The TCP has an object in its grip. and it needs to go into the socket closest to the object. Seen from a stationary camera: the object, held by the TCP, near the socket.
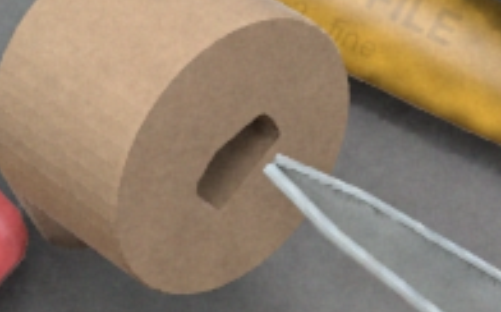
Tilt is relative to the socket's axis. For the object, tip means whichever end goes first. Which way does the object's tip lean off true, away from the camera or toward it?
Toward
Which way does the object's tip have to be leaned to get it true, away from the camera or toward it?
Away
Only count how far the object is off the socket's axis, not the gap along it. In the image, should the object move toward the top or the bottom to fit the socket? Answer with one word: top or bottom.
bottom
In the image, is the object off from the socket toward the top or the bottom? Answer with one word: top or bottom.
top
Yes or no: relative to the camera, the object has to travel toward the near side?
No
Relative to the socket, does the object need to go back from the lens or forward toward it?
Back from the lens, 5.5 mm.
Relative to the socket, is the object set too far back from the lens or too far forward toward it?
Too far forward toward the lens, 5.5 mm.
